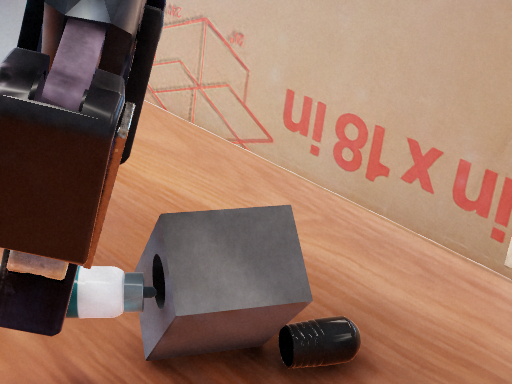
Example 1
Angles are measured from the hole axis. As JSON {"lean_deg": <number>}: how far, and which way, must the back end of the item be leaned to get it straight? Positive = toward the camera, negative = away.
{"lean_deg": 14}

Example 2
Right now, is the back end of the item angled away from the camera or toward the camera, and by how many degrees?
Away from the camera, 14 degrees

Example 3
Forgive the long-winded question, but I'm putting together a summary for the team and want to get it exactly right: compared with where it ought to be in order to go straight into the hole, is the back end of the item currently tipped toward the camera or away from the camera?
Away

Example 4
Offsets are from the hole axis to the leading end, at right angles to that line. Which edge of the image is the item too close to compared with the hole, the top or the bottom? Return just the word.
bottom

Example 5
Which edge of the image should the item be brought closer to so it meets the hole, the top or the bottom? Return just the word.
top

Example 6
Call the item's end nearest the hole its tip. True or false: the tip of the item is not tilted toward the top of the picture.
True
